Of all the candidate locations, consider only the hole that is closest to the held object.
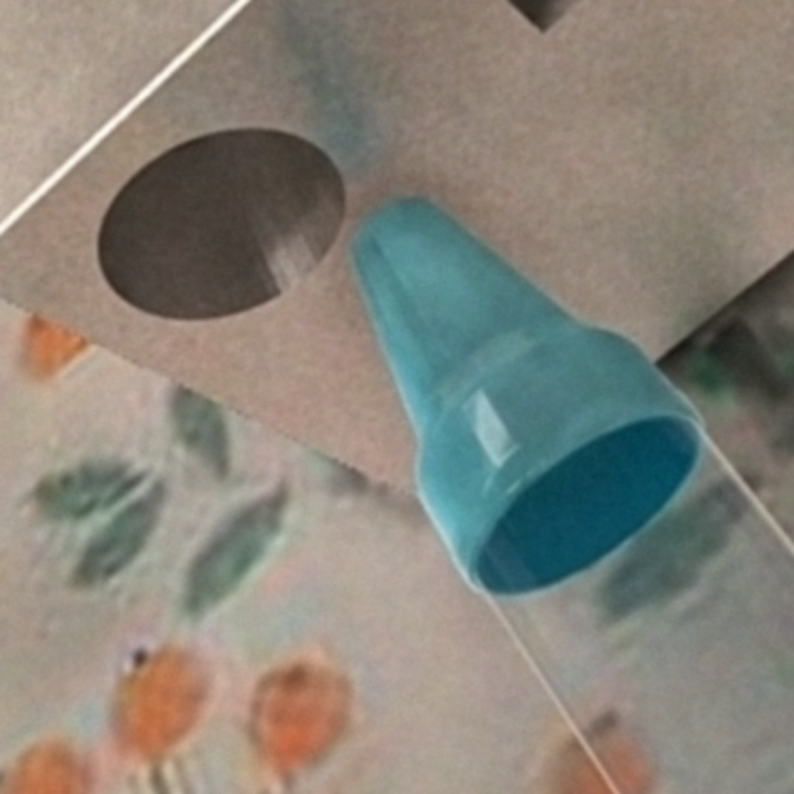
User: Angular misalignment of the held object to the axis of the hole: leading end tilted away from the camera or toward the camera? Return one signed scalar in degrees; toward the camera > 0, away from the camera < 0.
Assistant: 6

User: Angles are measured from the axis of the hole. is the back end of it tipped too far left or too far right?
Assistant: right

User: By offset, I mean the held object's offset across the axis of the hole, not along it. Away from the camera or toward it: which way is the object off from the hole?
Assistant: away

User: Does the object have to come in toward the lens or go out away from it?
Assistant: in
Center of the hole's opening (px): (224, 228)
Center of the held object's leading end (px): (390, 230)
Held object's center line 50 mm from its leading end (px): (612, 537)
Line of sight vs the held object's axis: 55 degrees
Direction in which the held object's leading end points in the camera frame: [-0.52, -0.70, 0.50]
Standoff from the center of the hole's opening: 8.3 mm
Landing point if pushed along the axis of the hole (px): (367, 187)
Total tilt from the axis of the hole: 9 degrees
